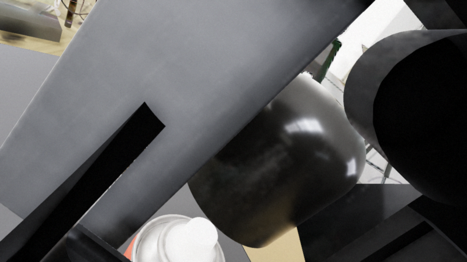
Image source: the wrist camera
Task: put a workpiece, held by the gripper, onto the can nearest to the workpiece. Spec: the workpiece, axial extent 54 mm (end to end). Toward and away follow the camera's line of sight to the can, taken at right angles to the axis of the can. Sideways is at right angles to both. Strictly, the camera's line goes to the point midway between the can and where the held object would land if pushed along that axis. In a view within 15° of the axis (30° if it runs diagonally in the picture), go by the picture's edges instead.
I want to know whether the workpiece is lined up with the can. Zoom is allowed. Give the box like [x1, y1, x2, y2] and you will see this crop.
[100, 2, 360, 262]
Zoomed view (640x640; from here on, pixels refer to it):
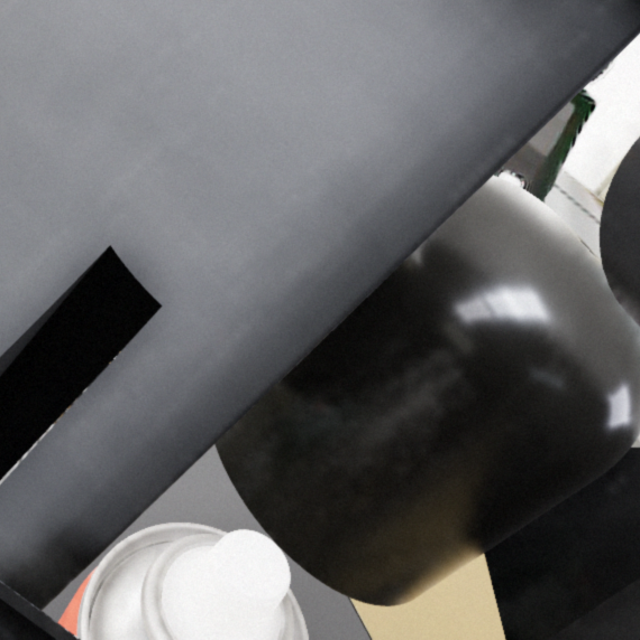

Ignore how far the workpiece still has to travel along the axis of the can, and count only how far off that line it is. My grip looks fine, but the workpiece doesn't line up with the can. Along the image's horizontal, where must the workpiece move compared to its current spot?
To the right of it.

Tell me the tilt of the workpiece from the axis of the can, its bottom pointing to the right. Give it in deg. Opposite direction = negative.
-11

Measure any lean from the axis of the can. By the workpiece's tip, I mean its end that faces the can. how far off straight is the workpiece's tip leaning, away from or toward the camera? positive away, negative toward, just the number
-6°
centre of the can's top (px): [255, 563]
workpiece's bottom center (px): [329, 457]
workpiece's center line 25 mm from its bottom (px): [437, 369]
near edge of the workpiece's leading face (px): [268, 537]
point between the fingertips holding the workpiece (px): [392, 372]
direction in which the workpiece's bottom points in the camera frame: [-0.67, 0.63, 0.38]
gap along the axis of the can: 30.2 mm
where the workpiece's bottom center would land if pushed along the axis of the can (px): [249, 557]
